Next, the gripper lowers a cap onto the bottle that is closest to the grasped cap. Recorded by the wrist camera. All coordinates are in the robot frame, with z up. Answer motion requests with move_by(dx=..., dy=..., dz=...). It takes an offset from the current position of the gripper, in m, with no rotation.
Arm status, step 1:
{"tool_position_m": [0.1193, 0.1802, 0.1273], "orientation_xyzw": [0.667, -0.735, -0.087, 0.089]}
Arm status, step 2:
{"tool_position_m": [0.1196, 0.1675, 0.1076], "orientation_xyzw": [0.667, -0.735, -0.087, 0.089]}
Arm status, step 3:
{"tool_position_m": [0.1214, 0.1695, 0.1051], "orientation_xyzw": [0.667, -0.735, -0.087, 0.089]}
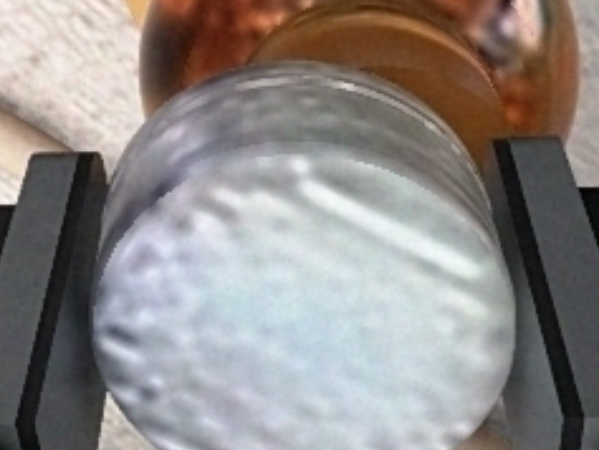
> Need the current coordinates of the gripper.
[0.1214, 0.1695, 0.1051]

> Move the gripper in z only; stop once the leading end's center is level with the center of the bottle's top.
move_by(dx=0.0000, dy=0.0000, dz=-0.0058)

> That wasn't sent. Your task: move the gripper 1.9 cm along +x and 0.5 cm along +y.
move_by(dx=0.0190, dy=0.0050, dz=0.0000)
